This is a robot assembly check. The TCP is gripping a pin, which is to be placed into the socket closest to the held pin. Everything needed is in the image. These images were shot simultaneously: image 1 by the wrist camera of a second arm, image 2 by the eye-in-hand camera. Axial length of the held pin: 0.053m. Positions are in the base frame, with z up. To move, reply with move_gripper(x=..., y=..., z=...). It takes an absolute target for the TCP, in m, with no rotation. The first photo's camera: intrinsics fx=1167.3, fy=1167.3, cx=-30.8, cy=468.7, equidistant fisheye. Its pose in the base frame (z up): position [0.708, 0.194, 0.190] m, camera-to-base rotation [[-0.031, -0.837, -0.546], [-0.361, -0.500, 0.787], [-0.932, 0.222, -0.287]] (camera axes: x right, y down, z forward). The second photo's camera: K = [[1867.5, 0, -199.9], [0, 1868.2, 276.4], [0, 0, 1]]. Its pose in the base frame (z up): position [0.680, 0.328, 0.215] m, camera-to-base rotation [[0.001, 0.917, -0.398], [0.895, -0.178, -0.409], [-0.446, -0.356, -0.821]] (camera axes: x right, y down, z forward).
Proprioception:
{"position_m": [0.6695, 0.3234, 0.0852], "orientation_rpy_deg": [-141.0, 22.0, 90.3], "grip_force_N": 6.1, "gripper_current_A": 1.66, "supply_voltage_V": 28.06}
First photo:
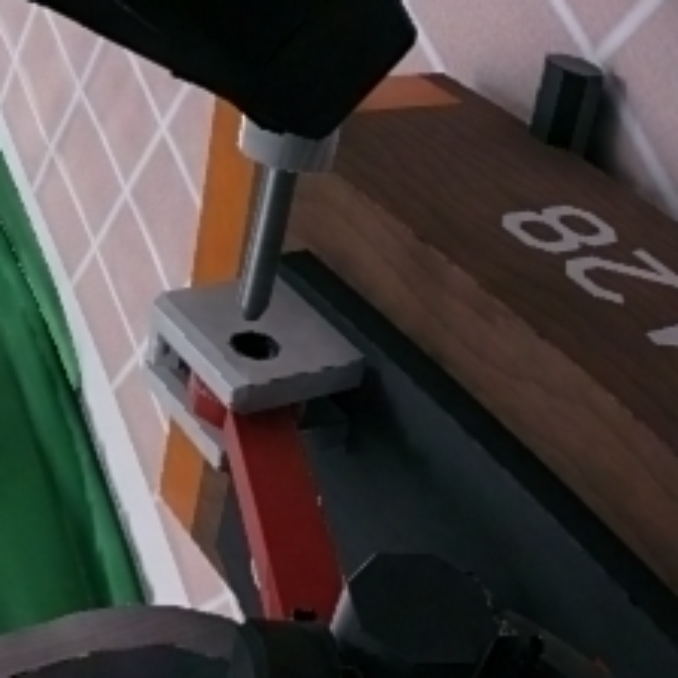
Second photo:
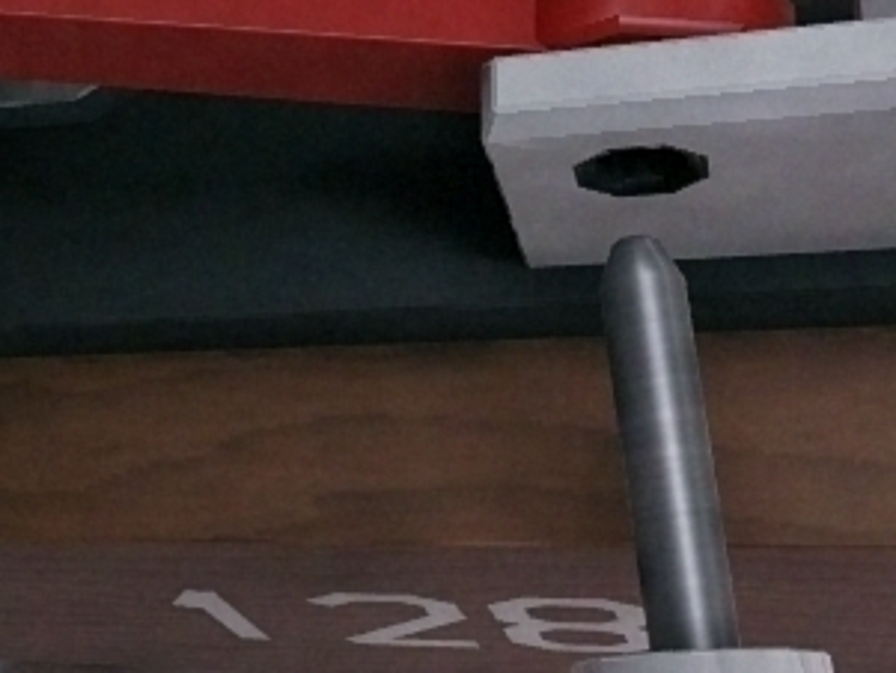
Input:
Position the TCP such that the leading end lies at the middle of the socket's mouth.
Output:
move_gripper(x=0.6639, y=0.3245, z=0.0829)
